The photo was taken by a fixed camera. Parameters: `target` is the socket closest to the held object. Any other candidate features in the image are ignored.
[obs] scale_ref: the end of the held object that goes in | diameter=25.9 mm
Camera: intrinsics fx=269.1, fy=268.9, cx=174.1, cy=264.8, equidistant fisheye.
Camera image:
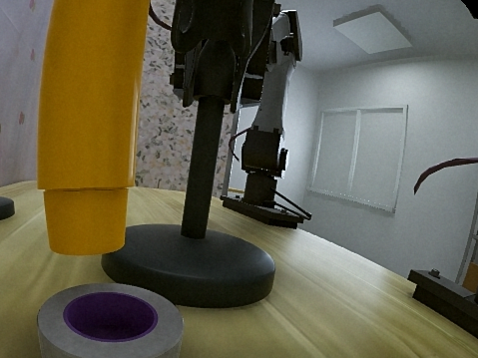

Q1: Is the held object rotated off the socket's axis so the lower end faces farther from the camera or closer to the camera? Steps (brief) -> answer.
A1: If it were straight, the held object would be seen about 73° from end-on
It's seen about 77° from end-on
Its tail end leans 77 - 73 = 4° farther from the camera, so its lower end points closer to the camera
Answer: closer

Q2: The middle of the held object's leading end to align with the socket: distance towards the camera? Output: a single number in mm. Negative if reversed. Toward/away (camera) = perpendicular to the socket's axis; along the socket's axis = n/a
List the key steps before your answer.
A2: Lower end at [87, 246], socket at [110, 313]
Gap along the axis ≈ 16.7 mm
Pushed straight in, it lands at [86, 293]
Its miss has a component of 19.8 px farther from the camera
Scale that way ≈ 1.5 px/mm
Offset = 19.8 / 1.5 = 13.2 mm
Answer: +13.2

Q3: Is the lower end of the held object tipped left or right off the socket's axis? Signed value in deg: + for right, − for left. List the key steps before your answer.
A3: Lower end at [87, 246]
50 mm back along its center line: [90, 90]
If it were straight, that would be at [103, 88]
The difference has a component of 13.3 px left
At about 3.23 px/mm, that's 13.3 / 3.23 = 4.1 mm
Its tail end leans asin(4.1 / 50) = 5° that way, so its lower end points right
Answer: +5
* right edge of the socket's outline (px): [153, 313]
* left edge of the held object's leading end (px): [50, 247]
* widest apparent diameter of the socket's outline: 87 px
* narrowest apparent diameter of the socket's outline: 46 px
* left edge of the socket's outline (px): [67, 312]
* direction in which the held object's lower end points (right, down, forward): [-0.04, 0.95, 0.30]
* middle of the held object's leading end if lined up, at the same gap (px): [113, 261]
